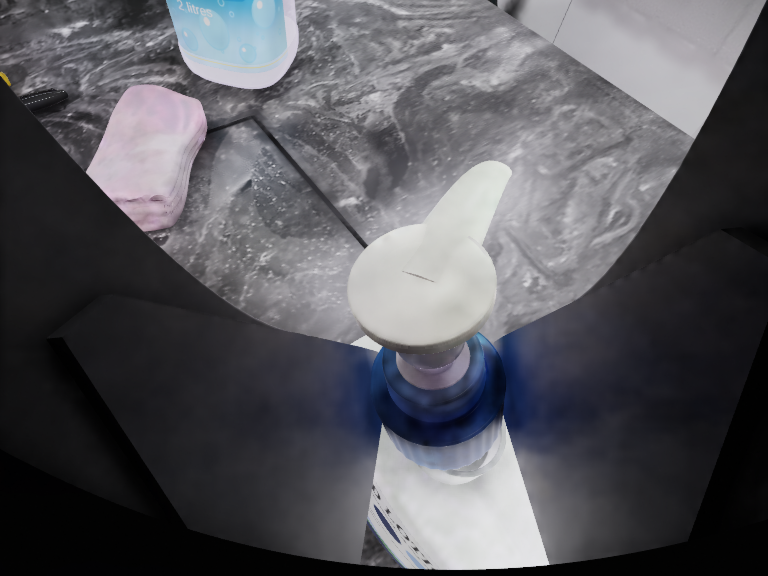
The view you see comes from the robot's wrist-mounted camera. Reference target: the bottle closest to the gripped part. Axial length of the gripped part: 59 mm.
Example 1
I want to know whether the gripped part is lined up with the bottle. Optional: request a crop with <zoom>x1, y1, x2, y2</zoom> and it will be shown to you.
<zoom>230, 116, 690, 576</zoom>
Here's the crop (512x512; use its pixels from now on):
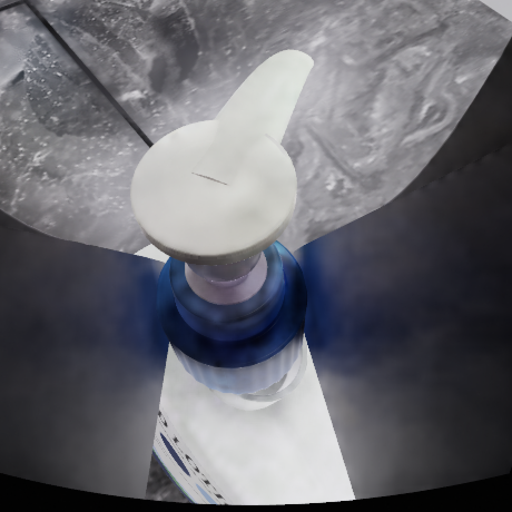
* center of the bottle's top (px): [256, 345]
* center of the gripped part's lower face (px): [236, 326]
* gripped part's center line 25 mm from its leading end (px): [228, 280]
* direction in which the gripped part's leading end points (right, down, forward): [0.17, 0.58, 0.80]
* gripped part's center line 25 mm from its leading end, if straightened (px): [264, 288]
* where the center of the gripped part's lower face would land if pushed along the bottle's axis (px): [227, 338]
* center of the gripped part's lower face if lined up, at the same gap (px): [267, 333]
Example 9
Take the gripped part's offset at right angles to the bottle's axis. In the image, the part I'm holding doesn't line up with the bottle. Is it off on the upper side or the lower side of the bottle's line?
upper
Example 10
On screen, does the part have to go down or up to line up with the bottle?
Down
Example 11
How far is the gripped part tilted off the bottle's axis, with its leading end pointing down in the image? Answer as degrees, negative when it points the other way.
+4.0
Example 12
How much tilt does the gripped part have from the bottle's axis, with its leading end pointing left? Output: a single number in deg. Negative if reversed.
-15.0
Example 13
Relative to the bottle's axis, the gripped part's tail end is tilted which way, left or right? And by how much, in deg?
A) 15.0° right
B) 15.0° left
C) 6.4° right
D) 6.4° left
B
